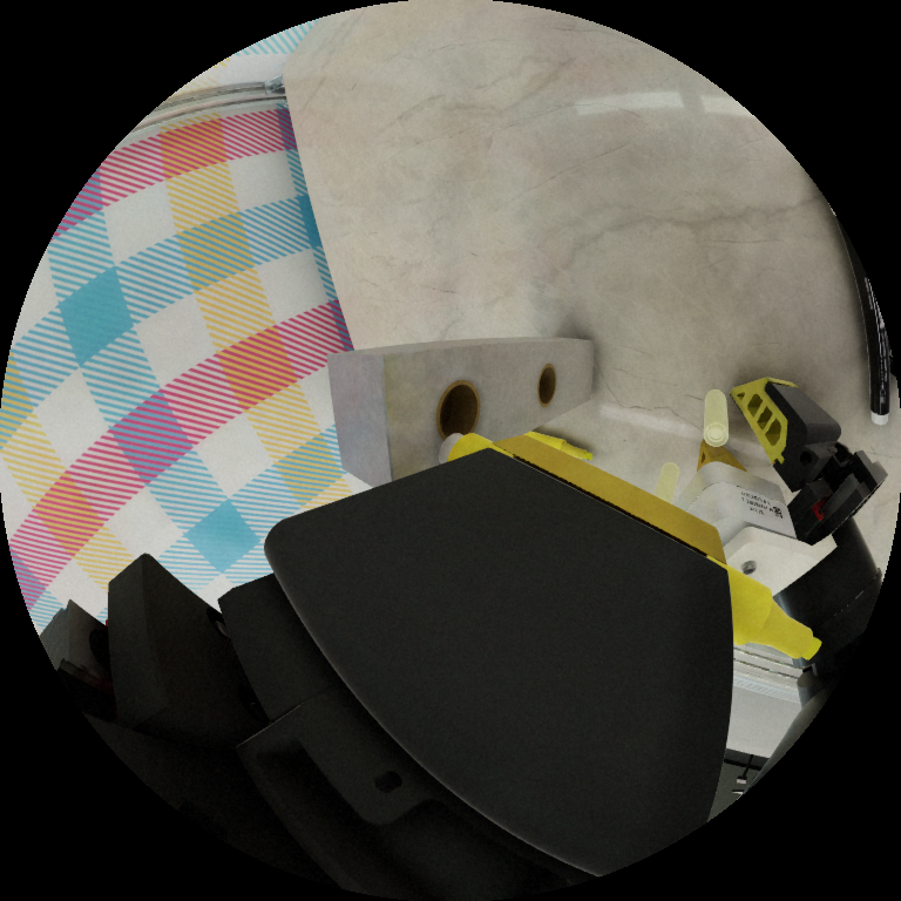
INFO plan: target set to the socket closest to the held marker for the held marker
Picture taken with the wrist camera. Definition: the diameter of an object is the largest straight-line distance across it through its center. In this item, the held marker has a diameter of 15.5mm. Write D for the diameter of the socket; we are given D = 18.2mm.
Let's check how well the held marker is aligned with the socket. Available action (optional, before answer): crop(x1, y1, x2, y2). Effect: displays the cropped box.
crop(320, 360, 550, 590)
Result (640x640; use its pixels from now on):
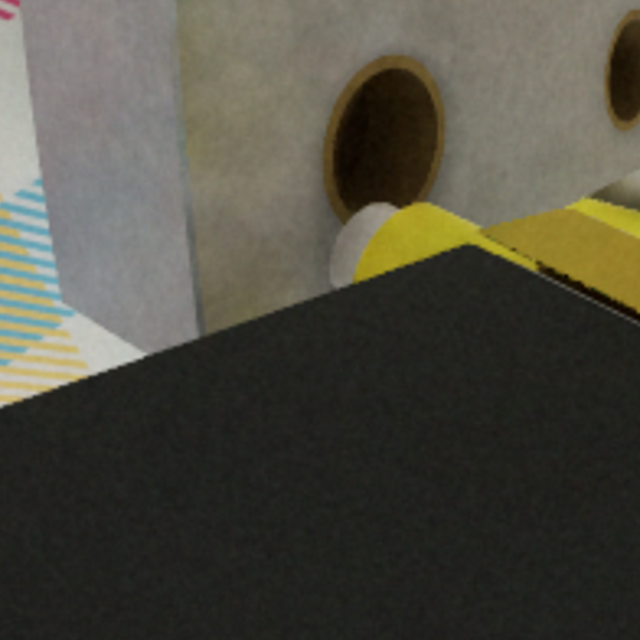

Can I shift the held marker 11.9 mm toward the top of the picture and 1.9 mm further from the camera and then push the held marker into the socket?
No. Swing the held marker's rear end 8 degrees toward the top of the picture, pivoting on its leading end. Then make that move, and slide it straight in.
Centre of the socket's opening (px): [388, 146]
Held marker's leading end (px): [364, 248]
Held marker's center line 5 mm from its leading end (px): [396, 266]
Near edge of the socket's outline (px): [337, 128]
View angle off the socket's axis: 50 degrees
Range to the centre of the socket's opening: 10.0 cm
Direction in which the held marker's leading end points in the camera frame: [-0.70, -0.39, 0.60]
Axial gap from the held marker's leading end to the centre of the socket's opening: 2.1 mm
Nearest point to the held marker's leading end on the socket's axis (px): [402, 149]
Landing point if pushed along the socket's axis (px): [350, 243]
